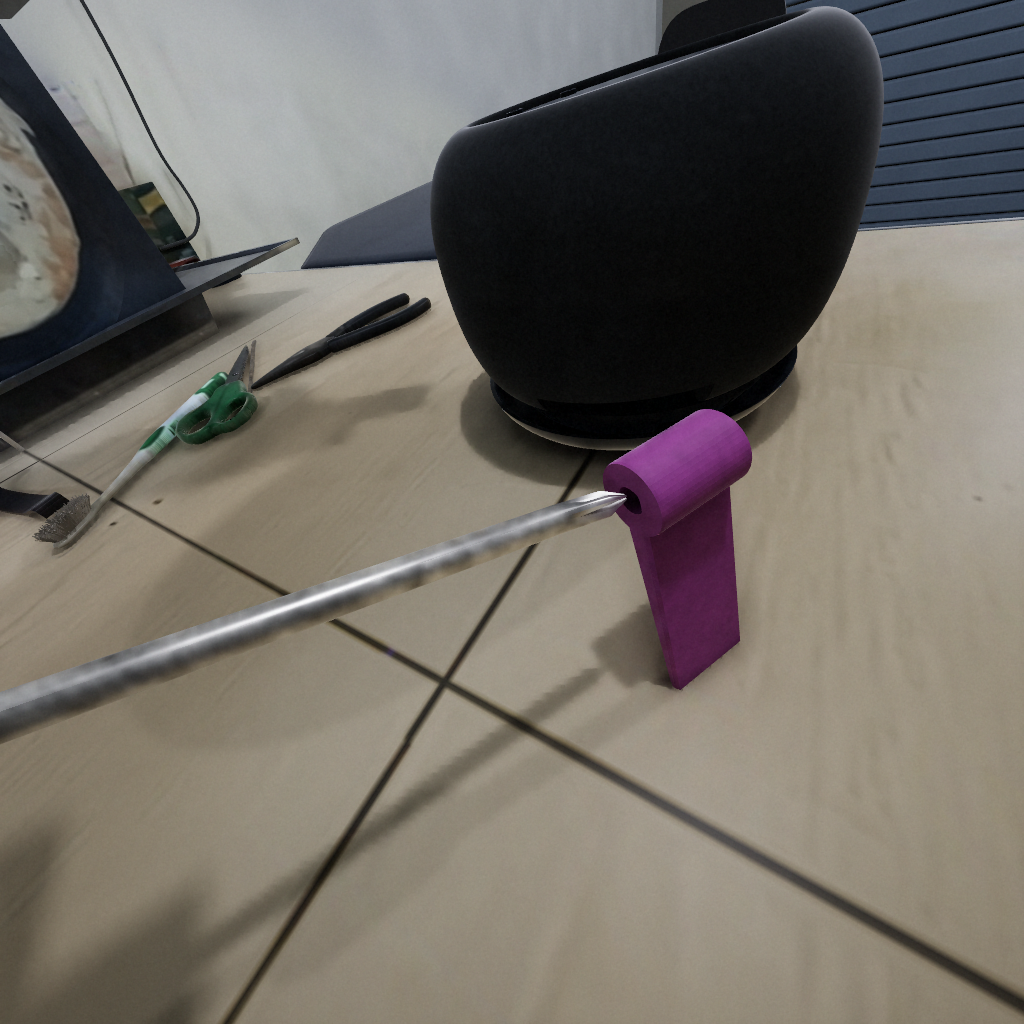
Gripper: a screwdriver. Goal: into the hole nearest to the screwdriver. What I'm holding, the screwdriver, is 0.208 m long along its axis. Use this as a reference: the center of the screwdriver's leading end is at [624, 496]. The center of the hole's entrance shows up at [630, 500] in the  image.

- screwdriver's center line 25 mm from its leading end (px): [515, 535]
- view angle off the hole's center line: 62°
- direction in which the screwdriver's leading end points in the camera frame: [0.87, -0.29, 0.39]
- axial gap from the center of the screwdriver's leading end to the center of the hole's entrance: 1.1 mm
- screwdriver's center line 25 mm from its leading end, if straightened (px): [521, 563]
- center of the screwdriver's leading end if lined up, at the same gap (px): [626, 503]
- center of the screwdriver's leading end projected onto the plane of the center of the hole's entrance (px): [628, 494]
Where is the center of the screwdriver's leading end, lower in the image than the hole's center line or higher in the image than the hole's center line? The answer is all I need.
higher
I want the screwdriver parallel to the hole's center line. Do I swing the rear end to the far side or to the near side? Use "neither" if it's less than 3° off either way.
far side
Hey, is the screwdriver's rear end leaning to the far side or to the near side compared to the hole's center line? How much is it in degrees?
11° to the near side
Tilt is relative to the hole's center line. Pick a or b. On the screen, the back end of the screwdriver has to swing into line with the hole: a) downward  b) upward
a
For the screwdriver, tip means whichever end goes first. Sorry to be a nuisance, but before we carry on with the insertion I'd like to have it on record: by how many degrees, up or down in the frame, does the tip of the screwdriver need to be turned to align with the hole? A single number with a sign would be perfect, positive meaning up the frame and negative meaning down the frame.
+10°
